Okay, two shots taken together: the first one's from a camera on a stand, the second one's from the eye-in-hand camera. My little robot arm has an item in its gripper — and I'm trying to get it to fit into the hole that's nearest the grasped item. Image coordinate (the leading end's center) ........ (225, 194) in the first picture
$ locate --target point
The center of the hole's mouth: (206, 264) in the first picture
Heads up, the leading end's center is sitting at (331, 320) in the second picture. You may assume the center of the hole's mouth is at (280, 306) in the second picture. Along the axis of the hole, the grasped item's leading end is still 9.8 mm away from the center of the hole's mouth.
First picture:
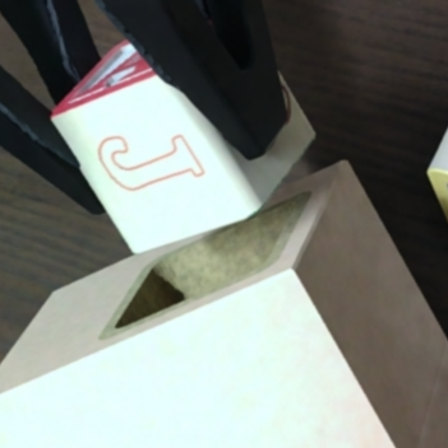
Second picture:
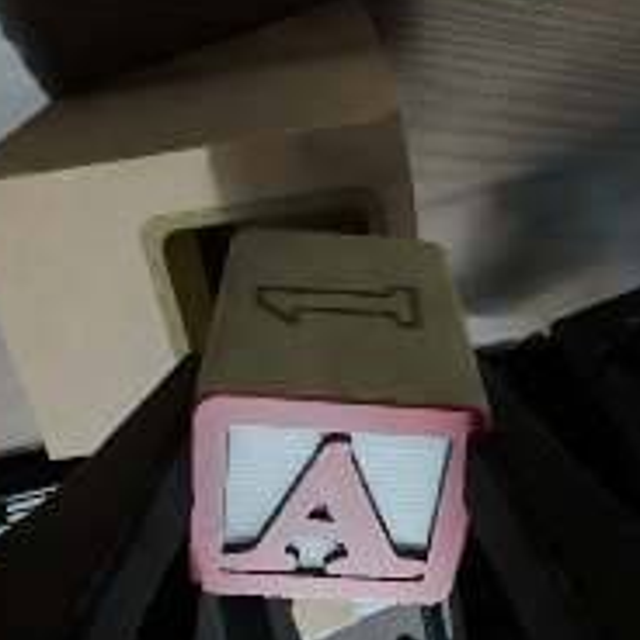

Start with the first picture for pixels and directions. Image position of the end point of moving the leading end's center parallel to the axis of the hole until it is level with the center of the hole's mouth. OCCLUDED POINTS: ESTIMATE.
(251, 239)

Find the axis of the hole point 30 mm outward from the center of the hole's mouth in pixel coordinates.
(125, 125)

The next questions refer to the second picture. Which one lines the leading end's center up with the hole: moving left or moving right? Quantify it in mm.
7.9 mm left

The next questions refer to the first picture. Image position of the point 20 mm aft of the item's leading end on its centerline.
(169, 103)

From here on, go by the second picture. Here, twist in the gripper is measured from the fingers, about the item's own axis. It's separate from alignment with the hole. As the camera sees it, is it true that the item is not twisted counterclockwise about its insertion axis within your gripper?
Yes

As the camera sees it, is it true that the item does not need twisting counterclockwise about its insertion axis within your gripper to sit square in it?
No

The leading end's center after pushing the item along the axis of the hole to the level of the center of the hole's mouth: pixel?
(332, 284)

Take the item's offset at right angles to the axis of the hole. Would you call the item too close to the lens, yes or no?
Yes

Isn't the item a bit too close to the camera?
Yes

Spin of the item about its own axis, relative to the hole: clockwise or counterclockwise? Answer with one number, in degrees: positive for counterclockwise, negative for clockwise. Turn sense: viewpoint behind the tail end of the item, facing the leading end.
-15

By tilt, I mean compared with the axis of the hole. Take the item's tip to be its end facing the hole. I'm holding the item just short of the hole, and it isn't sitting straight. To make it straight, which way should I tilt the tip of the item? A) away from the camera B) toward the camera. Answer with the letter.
A

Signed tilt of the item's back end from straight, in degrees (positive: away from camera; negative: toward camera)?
+4°

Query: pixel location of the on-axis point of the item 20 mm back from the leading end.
(332, 431)

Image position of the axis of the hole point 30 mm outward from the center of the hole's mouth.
(260, 450)

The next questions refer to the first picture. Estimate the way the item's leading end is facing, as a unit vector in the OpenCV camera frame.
[0.52, 0.81, 0.27]

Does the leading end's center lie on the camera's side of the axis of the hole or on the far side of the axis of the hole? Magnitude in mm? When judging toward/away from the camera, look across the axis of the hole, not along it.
0.8 mm to the camera's side

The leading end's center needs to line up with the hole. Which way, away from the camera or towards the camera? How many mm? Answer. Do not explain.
0.8 mm away

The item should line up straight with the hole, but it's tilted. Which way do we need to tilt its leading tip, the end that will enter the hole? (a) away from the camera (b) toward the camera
b

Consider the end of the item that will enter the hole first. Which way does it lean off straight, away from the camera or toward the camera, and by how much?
Away from the camera, 4°
